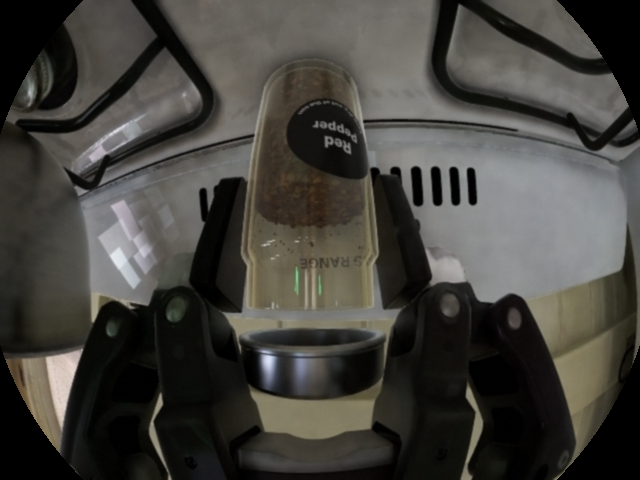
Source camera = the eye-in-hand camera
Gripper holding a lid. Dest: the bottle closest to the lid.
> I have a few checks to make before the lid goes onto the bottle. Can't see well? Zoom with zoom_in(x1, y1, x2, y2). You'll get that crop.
zoom_in(170, 200, 420, 450)
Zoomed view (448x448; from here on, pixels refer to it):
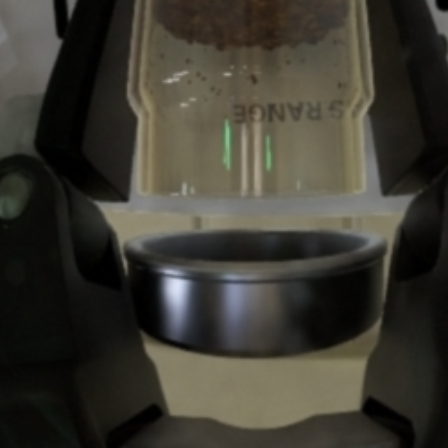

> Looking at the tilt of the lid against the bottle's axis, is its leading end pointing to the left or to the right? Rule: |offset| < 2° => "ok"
ok

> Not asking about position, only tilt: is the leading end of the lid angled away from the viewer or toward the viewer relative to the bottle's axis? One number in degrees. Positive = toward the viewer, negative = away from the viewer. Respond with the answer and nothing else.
-1

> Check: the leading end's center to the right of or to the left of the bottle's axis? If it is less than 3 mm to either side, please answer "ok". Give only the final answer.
ok
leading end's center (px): (255, 240)
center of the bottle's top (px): (251, 194)
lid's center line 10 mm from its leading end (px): (256, 294)
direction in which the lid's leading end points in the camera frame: [-0.02, -0.96, 0.27]
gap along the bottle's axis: 8.4 mm
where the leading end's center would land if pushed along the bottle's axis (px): (254, 194)
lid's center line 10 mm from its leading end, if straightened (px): (256, 294)
